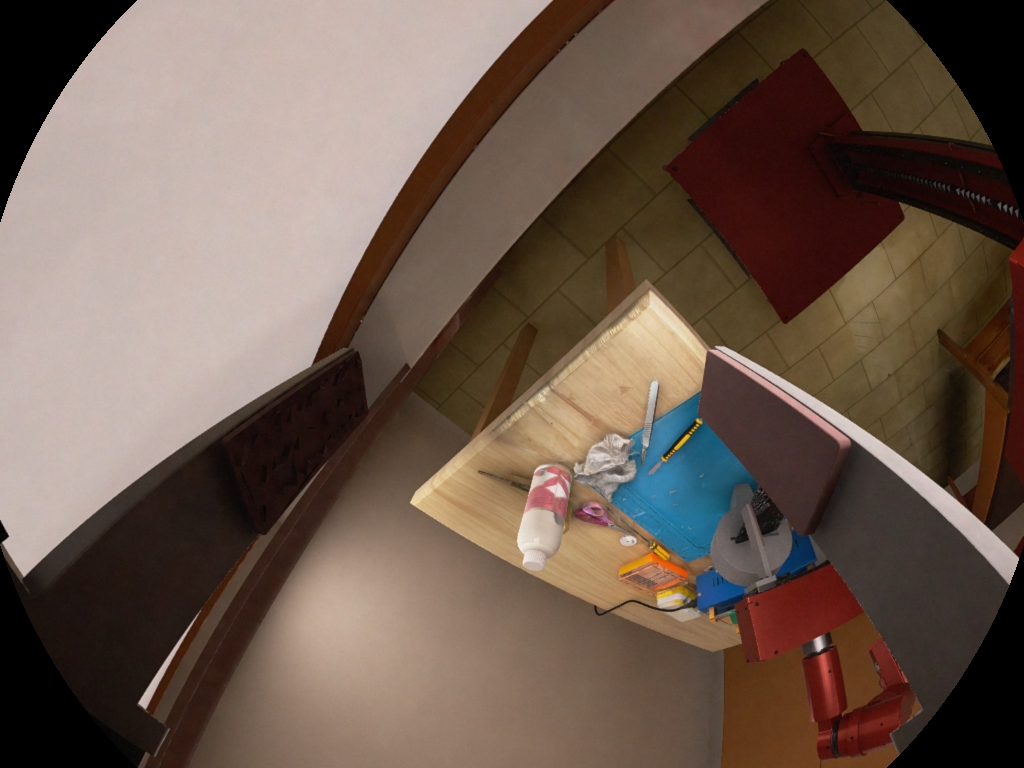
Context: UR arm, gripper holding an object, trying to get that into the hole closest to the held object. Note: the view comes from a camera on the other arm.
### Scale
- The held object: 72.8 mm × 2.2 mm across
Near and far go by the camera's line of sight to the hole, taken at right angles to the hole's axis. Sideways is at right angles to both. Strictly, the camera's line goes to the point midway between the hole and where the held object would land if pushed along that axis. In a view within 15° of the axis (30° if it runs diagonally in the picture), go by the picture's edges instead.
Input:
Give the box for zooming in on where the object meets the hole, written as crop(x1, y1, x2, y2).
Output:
crop(710, 480, 810, 580)
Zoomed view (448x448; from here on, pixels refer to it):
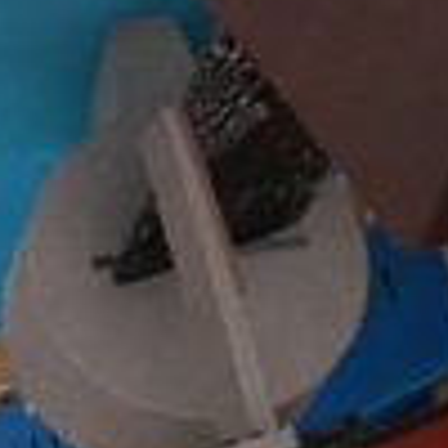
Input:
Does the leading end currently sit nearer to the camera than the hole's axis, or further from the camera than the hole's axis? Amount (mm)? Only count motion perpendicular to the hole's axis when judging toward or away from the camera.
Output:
1.2 mm nearer
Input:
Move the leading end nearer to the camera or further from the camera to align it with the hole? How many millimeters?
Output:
1.2 mm further
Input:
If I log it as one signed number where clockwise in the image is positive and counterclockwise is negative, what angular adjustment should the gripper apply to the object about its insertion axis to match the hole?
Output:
13°
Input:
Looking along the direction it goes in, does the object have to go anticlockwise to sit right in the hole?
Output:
No
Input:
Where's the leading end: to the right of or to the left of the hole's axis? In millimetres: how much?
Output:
1.6 mm right
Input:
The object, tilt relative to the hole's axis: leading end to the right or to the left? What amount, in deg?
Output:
1° left
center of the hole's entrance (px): (201, 252)
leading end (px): (205, 255)
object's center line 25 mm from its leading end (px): (227, 211)
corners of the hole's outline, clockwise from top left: (90, 257), (305, 233), (308, 246), (92, 270)
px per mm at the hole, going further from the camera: 2.6
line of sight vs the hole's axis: 37°
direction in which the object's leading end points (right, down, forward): [0.21, 0.82, 0.54]
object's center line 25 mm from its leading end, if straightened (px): (227, 210)
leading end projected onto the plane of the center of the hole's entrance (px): (204, 257)
